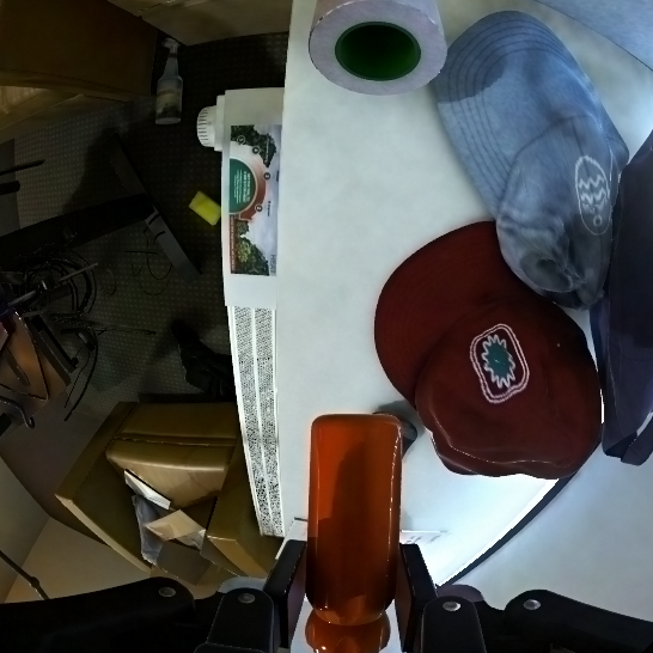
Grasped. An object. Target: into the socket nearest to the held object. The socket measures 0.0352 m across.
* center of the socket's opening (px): (377, 53)
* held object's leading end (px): (357, 415)
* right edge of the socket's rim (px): (416, 55)
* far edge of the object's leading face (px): (358, 417)
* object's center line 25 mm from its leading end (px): (355, 490)
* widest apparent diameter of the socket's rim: 77 px
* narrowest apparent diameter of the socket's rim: 53 px
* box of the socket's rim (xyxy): [339, 24, 416, 78]
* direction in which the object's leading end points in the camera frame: [0.03, -0.93, 0.36]
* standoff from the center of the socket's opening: 151.7 mm
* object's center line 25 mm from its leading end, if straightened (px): (350, 483)
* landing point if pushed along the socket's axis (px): (373, 51)
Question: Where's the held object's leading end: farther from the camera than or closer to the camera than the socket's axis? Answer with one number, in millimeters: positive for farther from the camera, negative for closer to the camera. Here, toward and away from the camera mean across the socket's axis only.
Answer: -0.9
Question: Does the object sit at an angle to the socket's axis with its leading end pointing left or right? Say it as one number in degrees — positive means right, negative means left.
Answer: -4
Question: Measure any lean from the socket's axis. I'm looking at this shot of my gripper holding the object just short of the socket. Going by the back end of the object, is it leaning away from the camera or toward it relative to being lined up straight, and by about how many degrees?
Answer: Toward the camera, 17°
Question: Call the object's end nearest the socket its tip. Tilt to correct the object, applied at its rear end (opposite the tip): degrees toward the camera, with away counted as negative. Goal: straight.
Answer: -17°
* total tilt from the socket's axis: 18 degrees
